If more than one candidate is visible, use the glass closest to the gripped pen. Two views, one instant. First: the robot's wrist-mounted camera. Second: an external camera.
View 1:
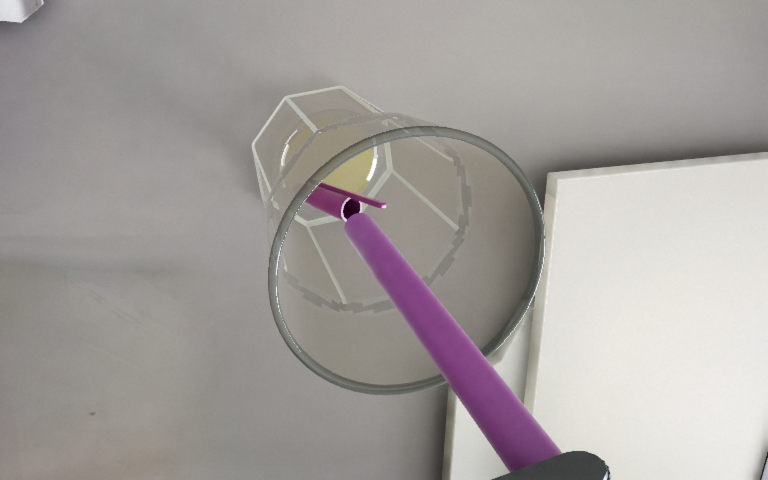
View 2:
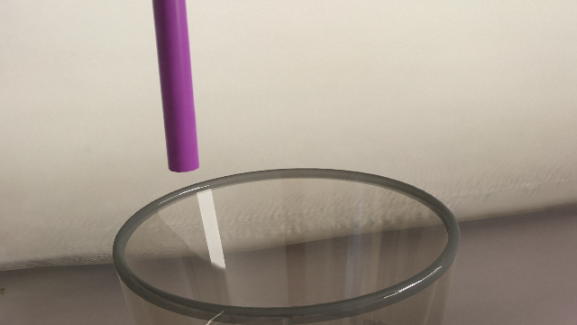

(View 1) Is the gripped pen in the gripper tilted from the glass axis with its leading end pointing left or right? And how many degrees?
0°

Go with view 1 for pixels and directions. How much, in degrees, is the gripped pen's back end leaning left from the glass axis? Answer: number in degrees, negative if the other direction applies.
0

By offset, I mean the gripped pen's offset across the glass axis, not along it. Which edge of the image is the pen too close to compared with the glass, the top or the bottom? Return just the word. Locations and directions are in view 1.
top

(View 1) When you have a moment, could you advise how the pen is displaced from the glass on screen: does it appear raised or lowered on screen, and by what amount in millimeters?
Raised, 21.7 mm

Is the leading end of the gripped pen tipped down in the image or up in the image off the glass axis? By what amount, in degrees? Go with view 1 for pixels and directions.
0°

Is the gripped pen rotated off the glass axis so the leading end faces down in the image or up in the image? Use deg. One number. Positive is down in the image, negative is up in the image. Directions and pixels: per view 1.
0
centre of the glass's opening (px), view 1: (414, 271)
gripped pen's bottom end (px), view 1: (359, 227)
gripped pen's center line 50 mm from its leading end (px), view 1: (425, 314)
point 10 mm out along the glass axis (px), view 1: (426, 285)
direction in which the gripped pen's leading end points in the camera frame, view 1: [-0.31, -0.38, 0.87]
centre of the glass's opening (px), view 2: (285, 224)
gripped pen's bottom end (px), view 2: (184, 167)
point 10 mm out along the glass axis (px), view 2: (283, 188)
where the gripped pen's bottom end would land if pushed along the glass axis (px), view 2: (188, 209)
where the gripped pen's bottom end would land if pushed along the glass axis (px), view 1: (347, 211)

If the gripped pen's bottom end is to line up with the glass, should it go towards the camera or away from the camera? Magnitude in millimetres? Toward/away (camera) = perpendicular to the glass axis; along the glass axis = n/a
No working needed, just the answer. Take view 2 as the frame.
towards, 15.8 mm
